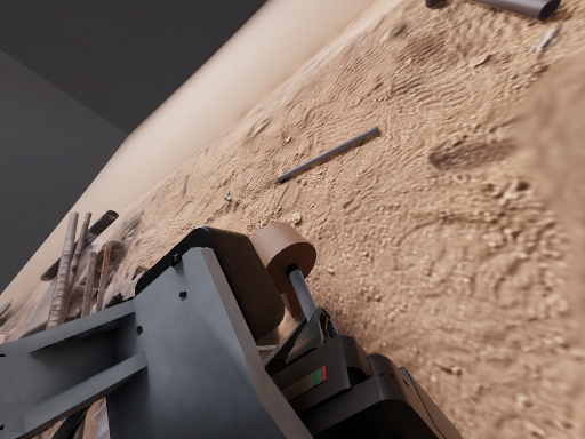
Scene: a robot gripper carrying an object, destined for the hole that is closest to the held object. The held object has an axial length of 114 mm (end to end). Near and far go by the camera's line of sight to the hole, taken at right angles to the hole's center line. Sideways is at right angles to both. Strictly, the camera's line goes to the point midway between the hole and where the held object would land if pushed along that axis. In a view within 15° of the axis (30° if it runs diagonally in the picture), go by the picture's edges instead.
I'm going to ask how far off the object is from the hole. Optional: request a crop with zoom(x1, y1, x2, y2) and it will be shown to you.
zoom(230, 240, 350, 360)
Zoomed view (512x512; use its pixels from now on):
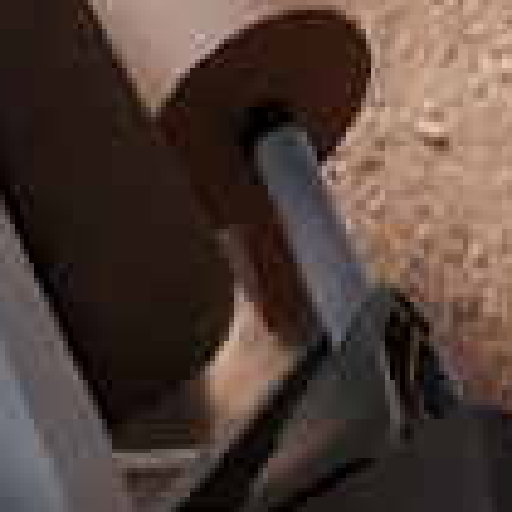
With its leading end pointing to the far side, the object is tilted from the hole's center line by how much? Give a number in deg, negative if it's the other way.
-3
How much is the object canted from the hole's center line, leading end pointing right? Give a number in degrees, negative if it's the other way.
15
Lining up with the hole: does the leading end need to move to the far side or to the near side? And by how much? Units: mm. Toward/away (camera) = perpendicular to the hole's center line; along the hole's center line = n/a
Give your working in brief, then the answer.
Leading end at (279, 144), hole at (264, 126)
Gap along the axis ≈ 6.3 mm
Pushed straight in, it lands at (264, 126)
Its miss has a component of 0.3 px to the near side
Scale that way ≈ 2.48 px/mm
Offset = 0.3 / 2.48 = 0.1 mm
Final answer: 0.1 mm to the far side
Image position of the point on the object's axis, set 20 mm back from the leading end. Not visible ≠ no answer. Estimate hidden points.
(313, 223)
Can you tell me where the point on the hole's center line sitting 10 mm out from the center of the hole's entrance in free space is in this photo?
(288, 155)
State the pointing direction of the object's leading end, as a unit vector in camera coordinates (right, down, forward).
[-0.35, -0.64, 0.69]
